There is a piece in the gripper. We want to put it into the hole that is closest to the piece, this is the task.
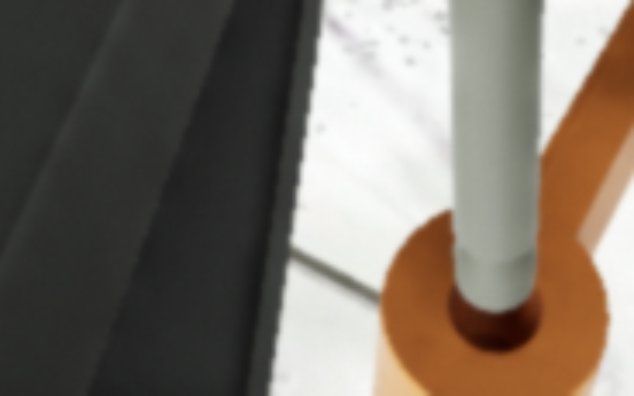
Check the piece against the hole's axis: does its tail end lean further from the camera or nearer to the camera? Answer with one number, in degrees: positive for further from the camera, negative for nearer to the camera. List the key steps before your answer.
If it were straight, the piece would be seen about 23° from end-on
It's seen about 29° from end-on
Its tail end leans 29 - 23 = 6° further from the camera, so its leading end points nearer to the camera
Final answer: +6

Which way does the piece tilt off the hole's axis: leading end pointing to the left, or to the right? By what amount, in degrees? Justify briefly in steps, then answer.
Leading end at (495, 275)
20 mm back along its center line: (495, 94)
If it were straight, that would be at (523, 130)
The difference has a component of 33.7 px to the left
At about 18.58 px/mm, that's 33.7 / 18.58 = 1.8 mm
Its tail end leans asin(1.8 / 20) = 5° that way, so its leading end points to the right
Final answer: 5° right
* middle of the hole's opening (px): (495, 306)
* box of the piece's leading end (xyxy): [455, 240, 535, 312]
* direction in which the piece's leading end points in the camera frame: [0.06, 0.67, 0.74]
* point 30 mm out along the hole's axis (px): (537, 89)
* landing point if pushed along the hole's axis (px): (488, 313)
